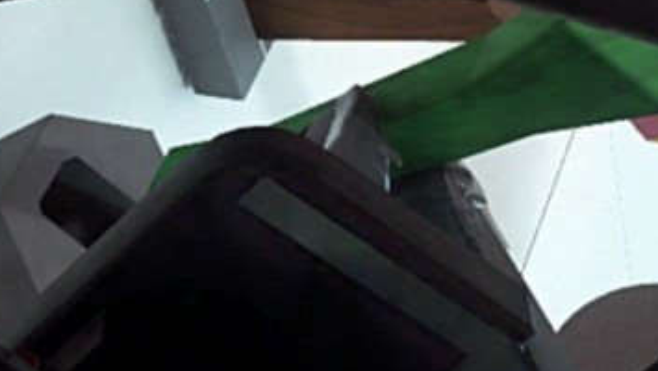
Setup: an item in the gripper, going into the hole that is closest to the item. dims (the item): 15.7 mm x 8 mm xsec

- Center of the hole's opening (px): (102, 218)
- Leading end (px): (203, 201)
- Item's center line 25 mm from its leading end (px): (303, 163)
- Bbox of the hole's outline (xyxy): [35, 150, 166, 286]
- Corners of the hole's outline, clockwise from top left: (70, 150), (166, 227), (135, 286), (35, 209)
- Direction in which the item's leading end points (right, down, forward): [-0.58, 0.27, 0.77]
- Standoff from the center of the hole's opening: 15.9 mm
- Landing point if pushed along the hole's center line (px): (139, 225)
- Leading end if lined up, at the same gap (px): (165, 193)
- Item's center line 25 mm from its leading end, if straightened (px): (317, 157)

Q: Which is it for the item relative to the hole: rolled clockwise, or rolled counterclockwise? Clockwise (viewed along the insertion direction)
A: Counterclockwise

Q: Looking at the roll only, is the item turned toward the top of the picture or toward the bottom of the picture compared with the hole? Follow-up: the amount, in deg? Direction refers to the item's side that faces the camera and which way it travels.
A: 3° down

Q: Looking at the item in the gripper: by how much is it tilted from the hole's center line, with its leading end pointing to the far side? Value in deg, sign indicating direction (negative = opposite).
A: 5

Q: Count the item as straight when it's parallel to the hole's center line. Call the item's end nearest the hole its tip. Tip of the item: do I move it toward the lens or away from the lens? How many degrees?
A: Toward the lens, 5°

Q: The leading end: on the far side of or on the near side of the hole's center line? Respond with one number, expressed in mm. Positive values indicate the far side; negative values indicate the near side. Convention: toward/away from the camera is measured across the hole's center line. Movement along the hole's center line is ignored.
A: 5.1

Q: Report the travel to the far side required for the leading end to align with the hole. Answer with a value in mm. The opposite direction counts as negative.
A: -5.1
